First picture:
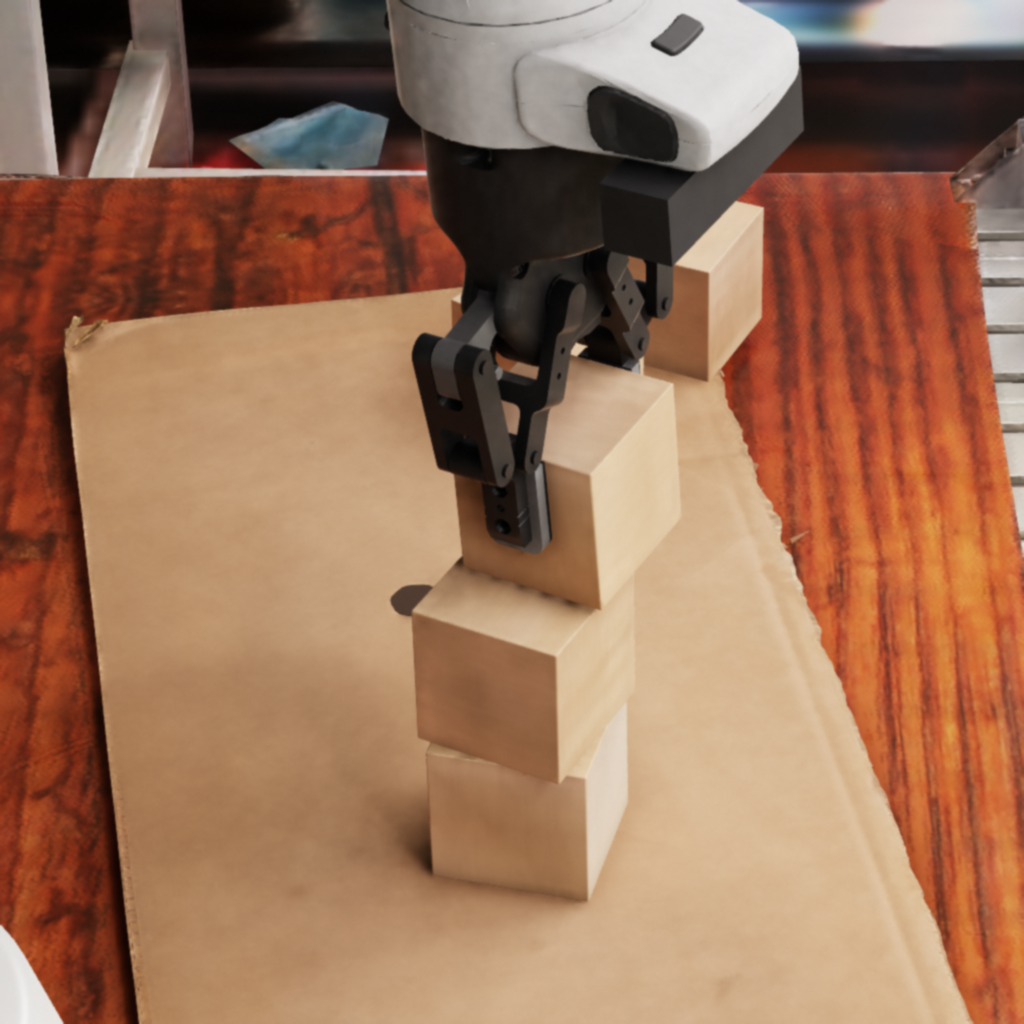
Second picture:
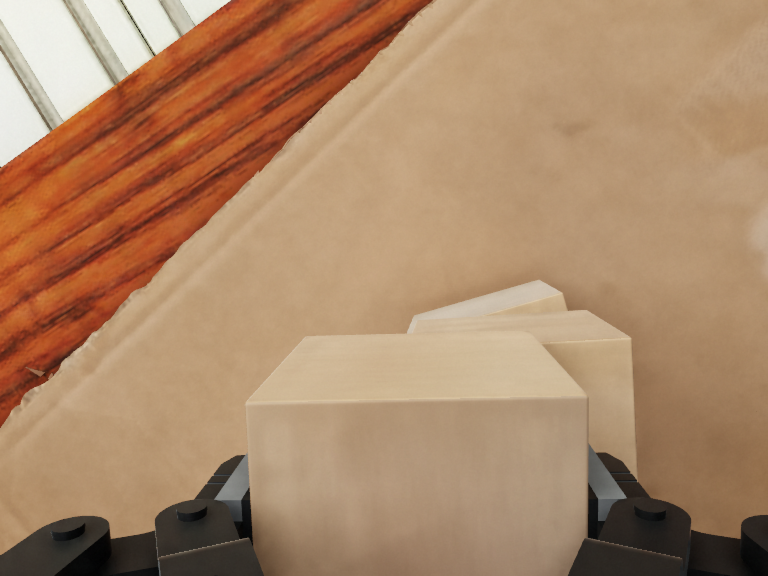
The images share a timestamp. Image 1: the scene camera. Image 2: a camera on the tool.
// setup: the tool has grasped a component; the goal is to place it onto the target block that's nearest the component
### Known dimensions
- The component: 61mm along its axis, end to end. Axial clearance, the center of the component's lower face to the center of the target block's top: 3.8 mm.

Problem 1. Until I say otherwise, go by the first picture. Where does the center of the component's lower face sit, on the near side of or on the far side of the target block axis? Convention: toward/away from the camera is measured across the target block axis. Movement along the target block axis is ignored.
Far side
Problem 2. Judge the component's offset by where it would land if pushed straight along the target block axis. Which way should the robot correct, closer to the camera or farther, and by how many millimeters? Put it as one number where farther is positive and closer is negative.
-21 mm
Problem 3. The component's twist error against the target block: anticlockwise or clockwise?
The twist error is clockwise.
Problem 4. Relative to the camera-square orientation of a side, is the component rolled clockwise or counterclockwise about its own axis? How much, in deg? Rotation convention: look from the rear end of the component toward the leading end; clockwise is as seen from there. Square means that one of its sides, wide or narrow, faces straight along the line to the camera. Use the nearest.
Clockwise, 33 deg
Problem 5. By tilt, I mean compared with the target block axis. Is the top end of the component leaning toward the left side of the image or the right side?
Left side
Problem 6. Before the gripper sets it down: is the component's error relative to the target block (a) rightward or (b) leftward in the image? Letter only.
a
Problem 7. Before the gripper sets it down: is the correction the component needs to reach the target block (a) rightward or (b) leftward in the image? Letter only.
b
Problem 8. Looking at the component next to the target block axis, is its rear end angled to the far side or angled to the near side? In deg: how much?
Near side, 2 deg
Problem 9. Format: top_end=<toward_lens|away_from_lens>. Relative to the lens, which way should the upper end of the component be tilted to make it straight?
top_end=away_from_lens
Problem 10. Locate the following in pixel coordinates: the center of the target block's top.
(523, 587)
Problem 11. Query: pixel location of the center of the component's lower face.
(572, 542)
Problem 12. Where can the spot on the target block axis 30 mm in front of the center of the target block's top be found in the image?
(521, 519)
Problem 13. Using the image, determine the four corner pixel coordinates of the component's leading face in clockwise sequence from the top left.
(545, 477), (682, 517), (601, 611), (462, 567)
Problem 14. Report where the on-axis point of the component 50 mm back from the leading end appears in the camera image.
(563, 431)
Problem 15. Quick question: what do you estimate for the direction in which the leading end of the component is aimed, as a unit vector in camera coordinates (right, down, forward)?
[0.08, 0.79, 0.61]
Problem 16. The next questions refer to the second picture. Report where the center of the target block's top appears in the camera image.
(522, 450)
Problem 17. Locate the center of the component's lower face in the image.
(419, 438)
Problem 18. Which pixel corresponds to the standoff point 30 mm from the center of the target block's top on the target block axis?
(536, 495)
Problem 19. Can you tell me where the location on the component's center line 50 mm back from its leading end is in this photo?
(418, 528)
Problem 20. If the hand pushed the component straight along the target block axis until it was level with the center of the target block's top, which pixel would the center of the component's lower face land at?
(419, 434)
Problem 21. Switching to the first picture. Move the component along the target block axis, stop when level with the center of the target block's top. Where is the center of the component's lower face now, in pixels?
(573, 551)
